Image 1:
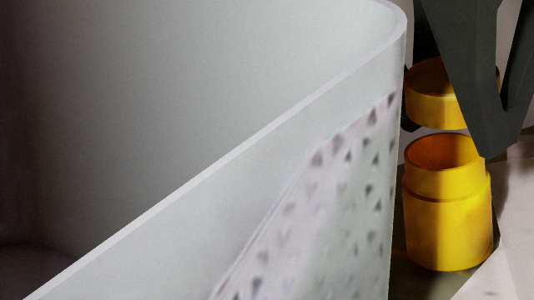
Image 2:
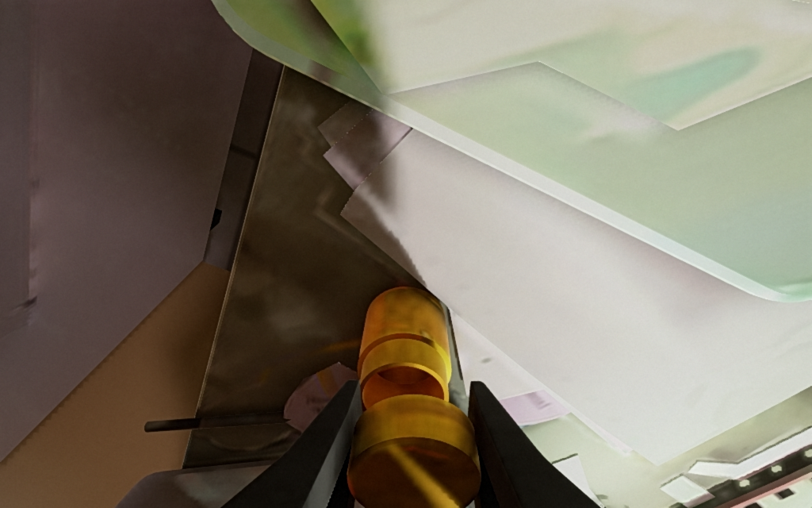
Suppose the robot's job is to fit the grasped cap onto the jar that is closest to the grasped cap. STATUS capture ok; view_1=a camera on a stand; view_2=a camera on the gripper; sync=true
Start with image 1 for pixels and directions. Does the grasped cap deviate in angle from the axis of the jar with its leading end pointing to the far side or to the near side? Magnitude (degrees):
0°
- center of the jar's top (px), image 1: (443, 151)
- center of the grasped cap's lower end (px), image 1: (453, 107)
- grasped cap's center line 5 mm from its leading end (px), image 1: (452, 92)
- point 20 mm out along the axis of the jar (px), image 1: (440, 93)
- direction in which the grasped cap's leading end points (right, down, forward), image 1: [0.13, 0.87, 0.48]
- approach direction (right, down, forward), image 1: [0.12, 0.87, 0.48]
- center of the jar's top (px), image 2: (403, 397)
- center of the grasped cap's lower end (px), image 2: (414, 439)
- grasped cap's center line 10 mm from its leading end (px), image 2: (413, 479)
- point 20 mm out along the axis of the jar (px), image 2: (401, 464)
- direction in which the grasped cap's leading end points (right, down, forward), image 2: [0.03, -0.45, 0.89]
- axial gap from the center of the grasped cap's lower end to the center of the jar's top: 15.2 mm
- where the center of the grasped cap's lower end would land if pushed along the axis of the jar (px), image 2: (414, 391)
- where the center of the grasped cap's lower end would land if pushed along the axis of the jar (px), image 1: (456, 150)
